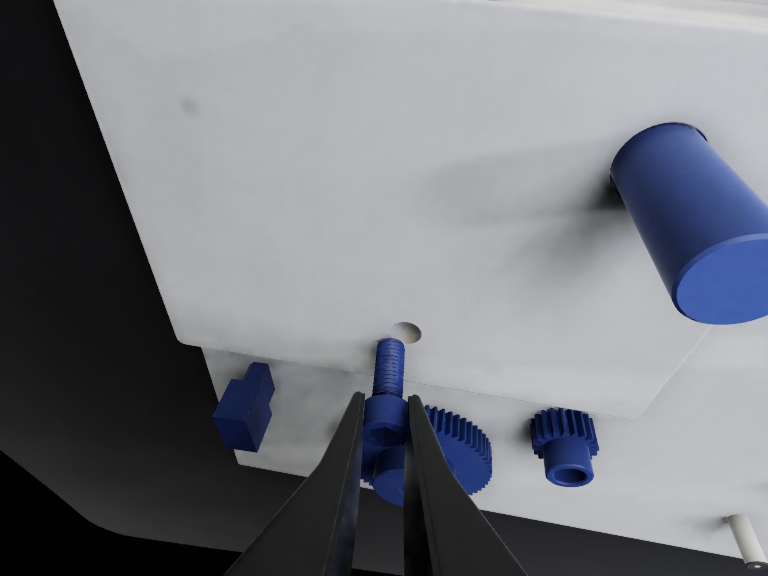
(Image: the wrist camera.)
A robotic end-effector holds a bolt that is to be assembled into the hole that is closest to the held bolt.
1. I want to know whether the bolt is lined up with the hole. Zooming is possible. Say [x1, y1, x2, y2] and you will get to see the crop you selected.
[320, 260, 490, 430]
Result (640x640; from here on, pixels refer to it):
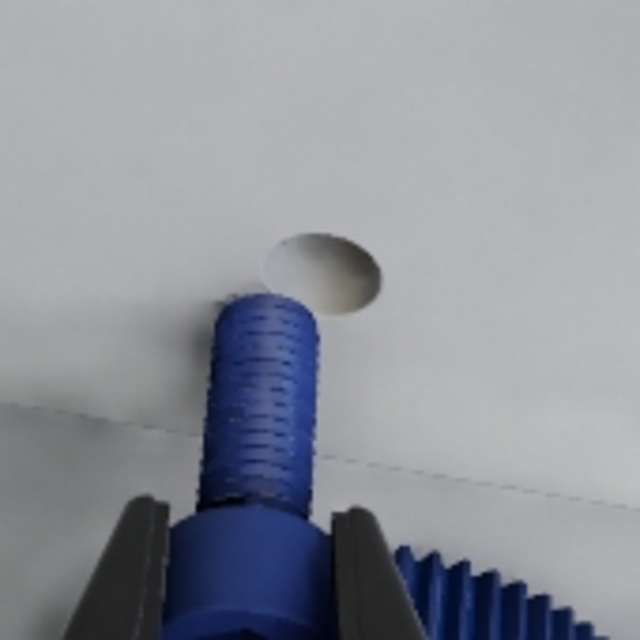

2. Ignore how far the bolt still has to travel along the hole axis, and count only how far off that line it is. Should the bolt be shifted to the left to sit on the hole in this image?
No

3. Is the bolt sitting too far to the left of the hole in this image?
Yes

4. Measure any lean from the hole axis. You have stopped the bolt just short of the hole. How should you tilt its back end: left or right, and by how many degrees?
Left, 5°

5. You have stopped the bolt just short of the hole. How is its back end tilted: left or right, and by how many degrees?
Right, 5°

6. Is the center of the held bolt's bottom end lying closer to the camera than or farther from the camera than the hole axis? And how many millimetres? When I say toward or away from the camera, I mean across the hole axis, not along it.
Farther, 6 mm

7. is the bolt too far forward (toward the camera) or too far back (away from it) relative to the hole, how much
too far back, 6 mm

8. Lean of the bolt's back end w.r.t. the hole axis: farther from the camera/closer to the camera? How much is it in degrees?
Farther, 2°

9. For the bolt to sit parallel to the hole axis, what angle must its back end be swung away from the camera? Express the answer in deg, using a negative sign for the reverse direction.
-2
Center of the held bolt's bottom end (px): (267,327)
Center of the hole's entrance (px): (321,277)
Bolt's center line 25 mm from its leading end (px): (245,617)
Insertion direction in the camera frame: [0.15, -0.65, 0.74]
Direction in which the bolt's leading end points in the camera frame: [0.07, -0.69, 0.72]
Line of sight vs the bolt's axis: 52°
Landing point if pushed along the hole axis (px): (269,317)
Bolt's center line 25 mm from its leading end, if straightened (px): (214,604)
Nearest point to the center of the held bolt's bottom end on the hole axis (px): (320,287)
